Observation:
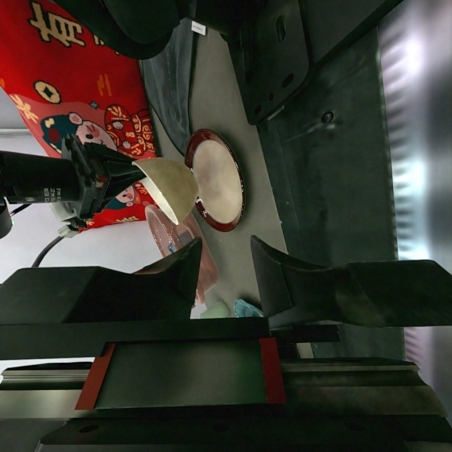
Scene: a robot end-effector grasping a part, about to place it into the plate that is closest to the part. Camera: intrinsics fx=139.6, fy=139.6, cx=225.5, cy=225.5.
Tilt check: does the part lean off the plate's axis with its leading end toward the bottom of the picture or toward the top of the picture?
Up
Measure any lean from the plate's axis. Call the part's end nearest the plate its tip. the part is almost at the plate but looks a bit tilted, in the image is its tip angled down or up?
its tip is angled up.
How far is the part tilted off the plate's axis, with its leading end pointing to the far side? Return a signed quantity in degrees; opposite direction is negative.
-3
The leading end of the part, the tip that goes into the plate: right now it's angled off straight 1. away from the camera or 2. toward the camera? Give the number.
2
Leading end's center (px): (187, 179)
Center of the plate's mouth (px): (208, 187)
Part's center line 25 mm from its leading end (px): (176, 185)
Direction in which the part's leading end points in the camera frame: [0.72, -0.59, 0.38]
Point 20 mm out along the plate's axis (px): (200, 190)
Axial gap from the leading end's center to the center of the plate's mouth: 38.7 mm
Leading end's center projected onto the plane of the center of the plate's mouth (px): (204, 175)
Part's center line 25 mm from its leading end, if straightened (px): (174, 182)
